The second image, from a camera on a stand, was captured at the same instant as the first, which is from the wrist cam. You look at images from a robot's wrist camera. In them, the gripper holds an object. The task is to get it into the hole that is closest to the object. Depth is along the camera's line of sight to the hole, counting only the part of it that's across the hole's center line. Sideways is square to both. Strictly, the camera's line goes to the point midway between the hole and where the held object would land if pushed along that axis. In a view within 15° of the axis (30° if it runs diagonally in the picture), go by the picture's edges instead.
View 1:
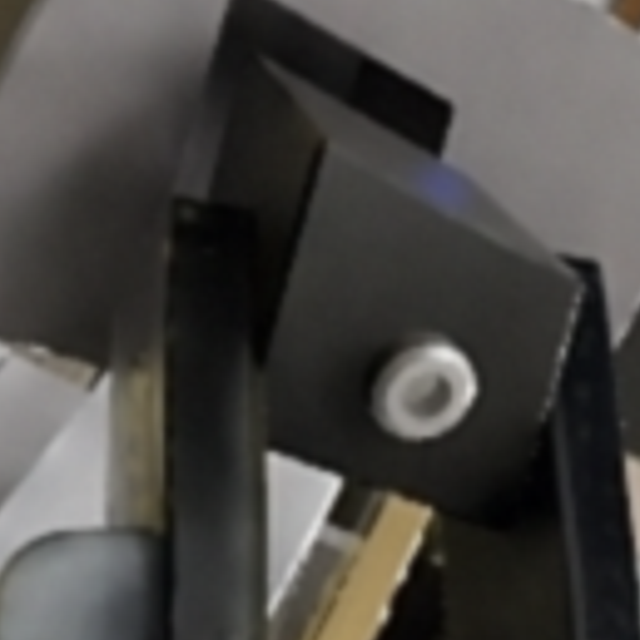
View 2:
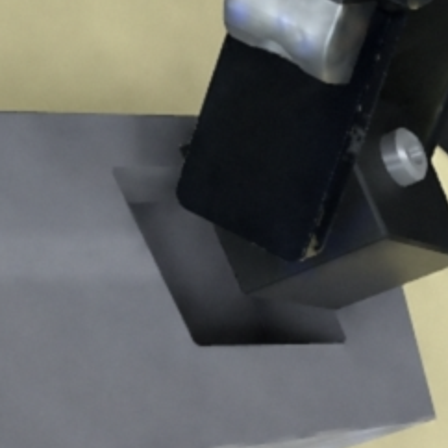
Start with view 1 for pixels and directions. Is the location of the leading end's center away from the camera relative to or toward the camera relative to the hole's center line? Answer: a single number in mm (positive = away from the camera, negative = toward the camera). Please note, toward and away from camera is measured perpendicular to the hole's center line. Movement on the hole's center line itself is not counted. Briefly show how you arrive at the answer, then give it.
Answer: View 1: leading end at (335, 237), hole at (315, 190)
View 2: leading end at (258, 231), hole at (232, 257)
Let g be the gap along the axis, d the offset away from view 1's camera, and s the offset downward in view 1
s ≈ 2.1 mm
In view 1 it looks 4.1 mm out along the axis: 0.66 g + 0.75 d - 0.01 s = 4.1
In view 2 it looks 5.1 mm out along the axis: 0.67 g - 0.63 d + 0.4 s = 5.1
Solving: g = 6.3 mm, d = -0.1 mm
=> -0.1
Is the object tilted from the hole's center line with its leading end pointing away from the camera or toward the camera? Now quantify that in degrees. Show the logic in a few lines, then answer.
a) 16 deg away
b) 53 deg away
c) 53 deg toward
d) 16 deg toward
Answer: If it were straight, the object would be seen about 43° from end-on
It's seen about 27° from end-on
Its rear end leans 43 - 27 = 16° toward the camera, so its leading end points away from the camera
=> a
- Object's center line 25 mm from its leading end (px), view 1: (426, 358)
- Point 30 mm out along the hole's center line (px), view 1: (510, 344)
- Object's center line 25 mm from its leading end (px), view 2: (399, 171)
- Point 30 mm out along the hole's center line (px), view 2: (363, 192)
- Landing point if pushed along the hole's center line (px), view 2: (232, 244)
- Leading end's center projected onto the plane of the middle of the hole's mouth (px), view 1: (300, 207)
